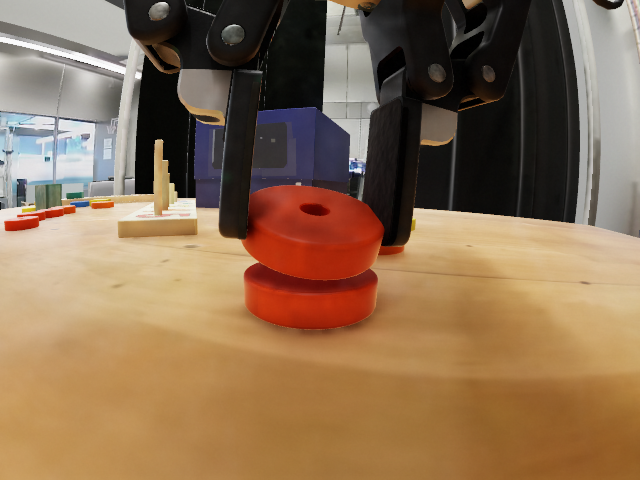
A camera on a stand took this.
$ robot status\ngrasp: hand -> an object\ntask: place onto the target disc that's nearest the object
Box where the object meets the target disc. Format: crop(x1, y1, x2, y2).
crop(180, 160, 400, 380)
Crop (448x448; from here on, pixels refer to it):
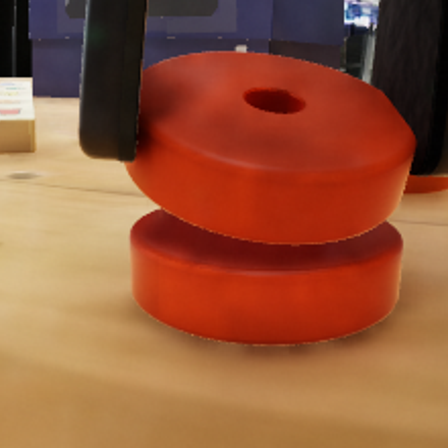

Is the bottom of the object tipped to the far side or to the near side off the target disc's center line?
Far side

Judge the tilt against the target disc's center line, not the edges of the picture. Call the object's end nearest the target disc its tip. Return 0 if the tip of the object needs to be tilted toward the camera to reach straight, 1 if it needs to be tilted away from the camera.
0

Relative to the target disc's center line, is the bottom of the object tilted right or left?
Left

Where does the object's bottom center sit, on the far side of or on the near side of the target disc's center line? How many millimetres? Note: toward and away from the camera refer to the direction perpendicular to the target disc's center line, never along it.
Near side, 0.8 mm
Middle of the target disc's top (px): [266, 226]
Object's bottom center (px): [263, 164]
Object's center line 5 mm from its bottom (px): [269, 130]
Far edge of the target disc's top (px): [267, 195]
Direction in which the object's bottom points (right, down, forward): [-0.16, 0.87, 0.47]
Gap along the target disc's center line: 8.7 mm
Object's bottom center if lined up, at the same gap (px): [268, 163]
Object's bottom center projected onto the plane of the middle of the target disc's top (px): [262, 227]
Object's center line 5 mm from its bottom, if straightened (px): [264, 126]
